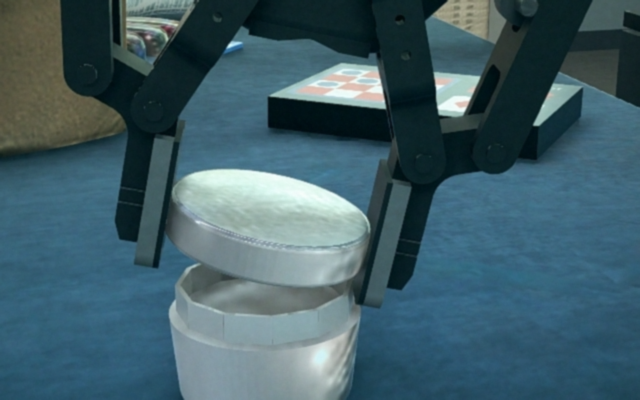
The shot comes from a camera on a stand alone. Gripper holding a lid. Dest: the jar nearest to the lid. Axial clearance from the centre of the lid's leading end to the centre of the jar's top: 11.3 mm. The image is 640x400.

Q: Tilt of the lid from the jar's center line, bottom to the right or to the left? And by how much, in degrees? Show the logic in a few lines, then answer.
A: Bottom at (264, 243)
10 mm back along its center line: (271, 211)
If it were straight, that would be at (263, 209)
The difference has a component of 7.4 px to the right
At about 3.63 px/mm, that's 7.4 / 3.63 = 2.0 mm
Its upper end leans asin(2.0 / 10) = 12° that way, so its bottom points to the left
=> Left, 12 degrees

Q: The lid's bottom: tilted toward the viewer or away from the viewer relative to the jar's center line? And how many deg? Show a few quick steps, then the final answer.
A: If it were straight, the lid would be seen about 69° from end-on
It's seen about 68° from end-on
Its upper end leans 69 - 68 = 1° toward the viewer, so its bottom points away from the viewer
=> Away, 1 degree

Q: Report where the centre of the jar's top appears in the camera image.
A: (265, 281)

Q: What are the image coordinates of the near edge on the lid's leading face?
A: (263, 286)

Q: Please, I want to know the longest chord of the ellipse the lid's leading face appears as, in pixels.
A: 202 px

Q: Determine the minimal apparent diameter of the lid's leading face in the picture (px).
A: 77 px

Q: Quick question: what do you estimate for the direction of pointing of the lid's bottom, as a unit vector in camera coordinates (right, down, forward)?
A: [-0.21, 0.92, 0.33]

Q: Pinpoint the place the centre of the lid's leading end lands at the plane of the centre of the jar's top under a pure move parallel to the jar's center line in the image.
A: (264, 281)
